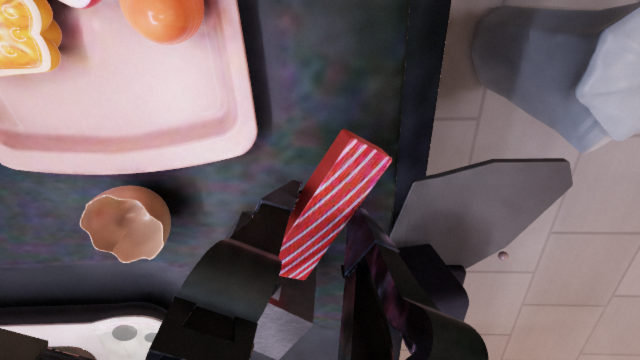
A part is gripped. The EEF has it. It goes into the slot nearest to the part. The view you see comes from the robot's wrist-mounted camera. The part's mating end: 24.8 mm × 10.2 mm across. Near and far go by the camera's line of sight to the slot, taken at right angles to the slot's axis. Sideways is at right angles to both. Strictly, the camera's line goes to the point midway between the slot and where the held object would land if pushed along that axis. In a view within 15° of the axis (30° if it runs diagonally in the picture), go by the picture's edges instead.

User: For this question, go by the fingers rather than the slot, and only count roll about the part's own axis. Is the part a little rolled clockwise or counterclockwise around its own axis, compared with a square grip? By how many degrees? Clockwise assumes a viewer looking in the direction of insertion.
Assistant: Counterclockwise, 19°

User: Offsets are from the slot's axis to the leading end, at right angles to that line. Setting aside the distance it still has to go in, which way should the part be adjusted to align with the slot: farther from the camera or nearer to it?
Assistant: Nearer

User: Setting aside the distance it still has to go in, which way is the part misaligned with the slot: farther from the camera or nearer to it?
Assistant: Farther

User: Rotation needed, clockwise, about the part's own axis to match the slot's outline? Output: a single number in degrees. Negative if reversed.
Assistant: 22

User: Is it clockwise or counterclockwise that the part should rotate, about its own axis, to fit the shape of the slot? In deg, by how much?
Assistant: Clockwise, 22°

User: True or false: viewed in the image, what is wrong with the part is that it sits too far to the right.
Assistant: True

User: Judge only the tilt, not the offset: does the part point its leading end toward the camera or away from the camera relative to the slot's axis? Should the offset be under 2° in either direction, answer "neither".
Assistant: Toward

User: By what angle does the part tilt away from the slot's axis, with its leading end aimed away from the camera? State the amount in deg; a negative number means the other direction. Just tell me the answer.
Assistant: -8

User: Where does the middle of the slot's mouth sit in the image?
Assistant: [258, 281]

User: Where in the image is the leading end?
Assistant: [281, 269]

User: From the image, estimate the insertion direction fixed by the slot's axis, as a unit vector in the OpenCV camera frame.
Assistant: [-0.54, 0.73, 0.43]

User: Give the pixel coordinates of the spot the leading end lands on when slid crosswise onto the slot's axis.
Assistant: [270, 265]

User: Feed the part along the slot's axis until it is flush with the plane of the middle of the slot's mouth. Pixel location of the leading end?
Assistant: [269, 284]
